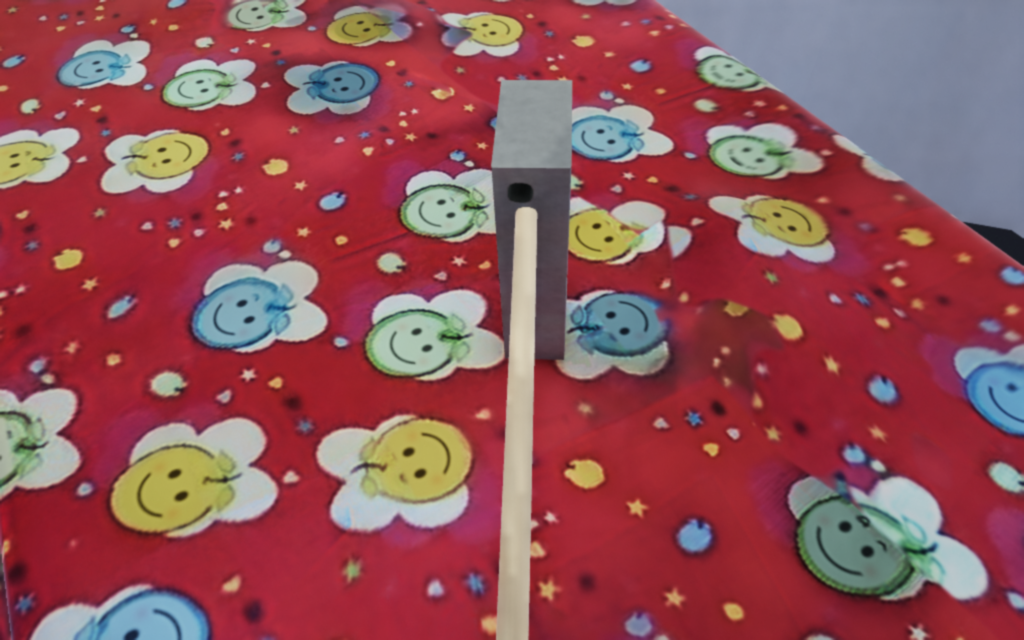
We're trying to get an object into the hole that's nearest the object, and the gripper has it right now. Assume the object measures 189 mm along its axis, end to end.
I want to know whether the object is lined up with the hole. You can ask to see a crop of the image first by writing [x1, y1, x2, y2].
[460, 100, 680, 320]
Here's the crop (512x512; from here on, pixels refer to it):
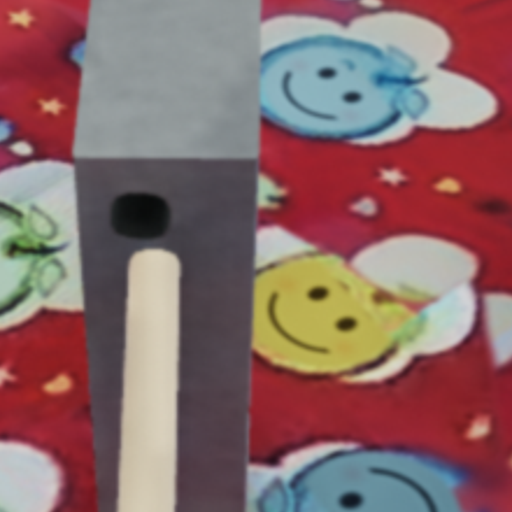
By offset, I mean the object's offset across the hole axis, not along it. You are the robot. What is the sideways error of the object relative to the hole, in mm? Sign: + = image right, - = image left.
+1.7 mm
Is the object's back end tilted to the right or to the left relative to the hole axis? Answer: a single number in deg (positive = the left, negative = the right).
-1
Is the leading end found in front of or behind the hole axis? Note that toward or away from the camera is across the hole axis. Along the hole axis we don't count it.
in front
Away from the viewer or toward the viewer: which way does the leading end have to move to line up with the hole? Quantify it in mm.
3.0 mm away
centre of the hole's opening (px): [140, 216]
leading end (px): [154, 265]
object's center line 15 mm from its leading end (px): [150, 380]
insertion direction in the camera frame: [0.06, -0.78, 0.63]
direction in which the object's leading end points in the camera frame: [0.04, -0.77, 0.64]
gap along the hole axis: 10.1 mm
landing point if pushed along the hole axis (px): [159, 193]
